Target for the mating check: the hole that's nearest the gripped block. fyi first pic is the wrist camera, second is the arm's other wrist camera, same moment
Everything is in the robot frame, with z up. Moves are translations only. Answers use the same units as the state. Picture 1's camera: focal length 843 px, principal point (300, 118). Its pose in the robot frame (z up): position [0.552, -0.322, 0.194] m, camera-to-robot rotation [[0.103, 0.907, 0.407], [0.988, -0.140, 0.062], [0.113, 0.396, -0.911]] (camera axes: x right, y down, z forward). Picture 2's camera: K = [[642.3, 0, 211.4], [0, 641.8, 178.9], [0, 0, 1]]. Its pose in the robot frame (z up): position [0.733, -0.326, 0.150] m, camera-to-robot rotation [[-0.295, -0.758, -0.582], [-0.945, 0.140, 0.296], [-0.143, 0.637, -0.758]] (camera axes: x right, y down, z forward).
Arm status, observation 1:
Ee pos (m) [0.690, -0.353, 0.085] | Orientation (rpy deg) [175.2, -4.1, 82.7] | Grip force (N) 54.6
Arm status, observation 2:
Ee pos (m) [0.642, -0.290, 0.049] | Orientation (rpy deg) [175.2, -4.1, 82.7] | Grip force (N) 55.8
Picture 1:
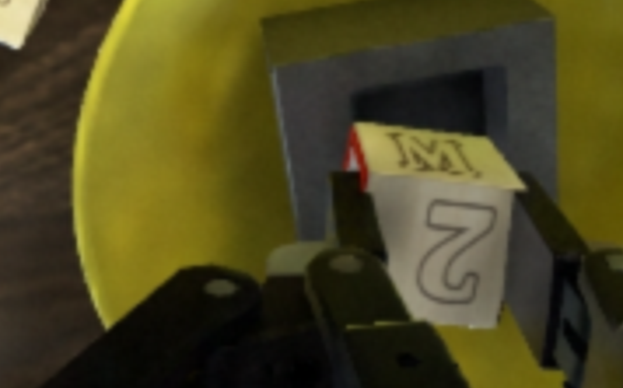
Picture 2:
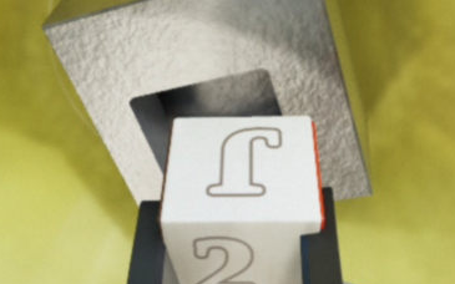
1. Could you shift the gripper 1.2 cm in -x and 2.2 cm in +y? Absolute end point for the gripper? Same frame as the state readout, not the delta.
[0.630, -0.268, 0.049]
